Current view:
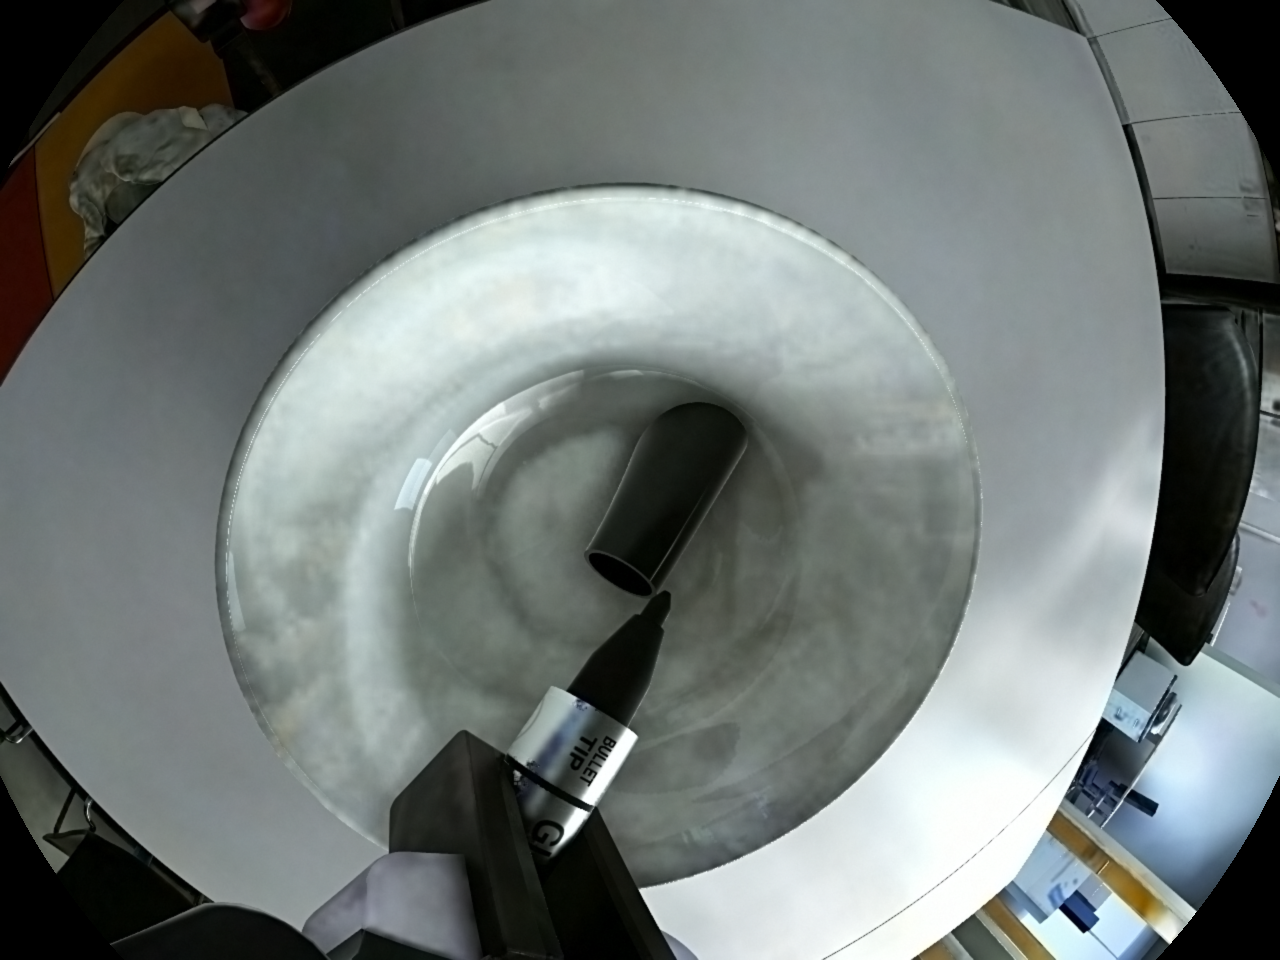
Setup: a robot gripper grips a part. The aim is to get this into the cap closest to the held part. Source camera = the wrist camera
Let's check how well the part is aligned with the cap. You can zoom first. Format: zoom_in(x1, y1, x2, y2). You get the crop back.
zoom_in(530, 470, 820, 760)
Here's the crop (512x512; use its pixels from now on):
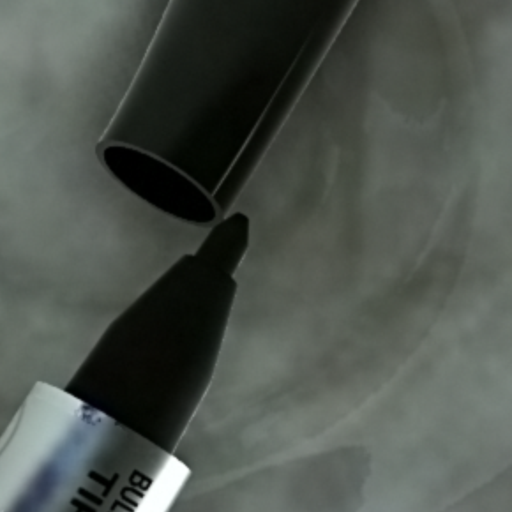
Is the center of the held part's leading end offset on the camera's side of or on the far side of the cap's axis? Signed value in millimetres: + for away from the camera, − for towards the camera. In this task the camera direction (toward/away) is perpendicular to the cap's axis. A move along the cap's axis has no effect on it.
-8
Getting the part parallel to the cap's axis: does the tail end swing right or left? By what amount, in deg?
Right, 1°
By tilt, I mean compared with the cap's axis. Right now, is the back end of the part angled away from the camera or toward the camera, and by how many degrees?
Toward the camera, 3 degrees
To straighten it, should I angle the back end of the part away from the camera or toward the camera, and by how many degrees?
Away from the camera, 3 degrees
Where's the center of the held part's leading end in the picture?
(243, 214)
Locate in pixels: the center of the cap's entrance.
(158, 185)
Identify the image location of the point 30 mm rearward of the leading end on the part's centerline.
(75, 488)
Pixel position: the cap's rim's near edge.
(167, 165)
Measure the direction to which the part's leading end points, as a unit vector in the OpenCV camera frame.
[0.49, -0.70, 0.53]
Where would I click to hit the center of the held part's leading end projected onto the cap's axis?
(154, 192)
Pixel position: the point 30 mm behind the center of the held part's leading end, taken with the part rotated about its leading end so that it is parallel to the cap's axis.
(80, 491)
